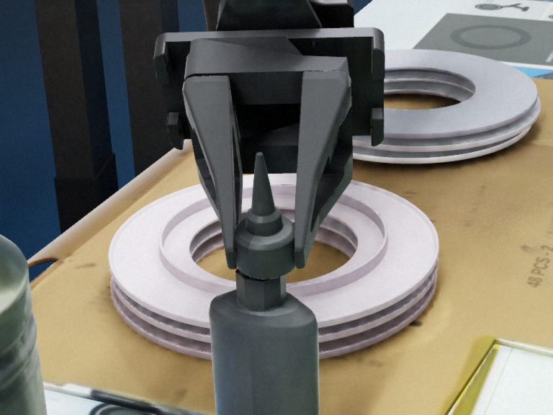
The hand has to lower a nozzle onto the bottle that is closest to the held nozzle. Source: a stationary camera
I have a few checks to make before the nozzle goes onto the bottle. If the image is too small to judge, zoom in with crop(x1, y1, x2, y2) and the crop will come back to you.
crop(130, 90, 390, 350)
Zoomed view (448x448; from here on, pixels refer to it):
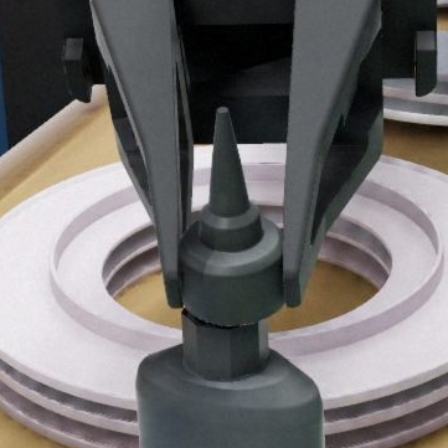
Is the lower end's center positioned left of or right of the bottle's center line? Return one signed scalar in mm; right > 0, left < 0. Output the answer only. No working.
2.8
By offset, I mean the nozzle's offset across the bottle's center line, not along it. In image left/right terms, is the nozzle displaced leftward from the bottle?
No
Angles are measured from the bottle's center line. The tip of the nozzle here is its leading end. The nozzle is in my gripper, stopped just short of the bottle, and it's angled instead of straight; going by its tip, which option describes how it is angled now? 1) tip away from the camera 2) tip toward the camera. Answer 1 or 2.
1
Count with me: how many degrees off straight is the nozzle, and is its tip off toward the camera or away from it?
8 degrees, away from the camera.
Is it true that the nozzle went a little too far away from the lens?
No
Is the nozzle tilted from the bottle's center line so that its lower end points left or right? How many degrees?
right, 1 degree
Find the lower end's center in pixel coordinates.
(235, 294)
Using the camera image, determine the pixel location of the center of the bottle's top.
(224, 308)
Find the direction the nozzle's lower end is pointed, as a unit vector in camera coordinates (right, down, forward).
[0.05, 0.83, 0.55]
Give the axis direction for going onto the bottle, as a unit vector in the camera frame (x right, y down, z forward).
[0.03, 0.90, 0.43]
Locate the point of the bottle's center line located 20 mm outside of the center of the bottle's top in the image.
(221, 235)
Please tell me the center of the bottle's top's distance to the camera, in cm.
47.5 cm
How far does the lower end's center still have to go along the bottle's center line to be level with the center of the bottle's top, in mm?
5.0 mm
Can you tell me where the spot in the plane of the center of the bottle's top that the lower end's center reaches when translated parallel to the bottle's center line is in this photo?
(235, 312)
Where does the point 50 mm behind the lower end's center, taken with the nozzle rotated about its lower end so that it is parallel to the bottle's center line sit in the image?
(227, 103)
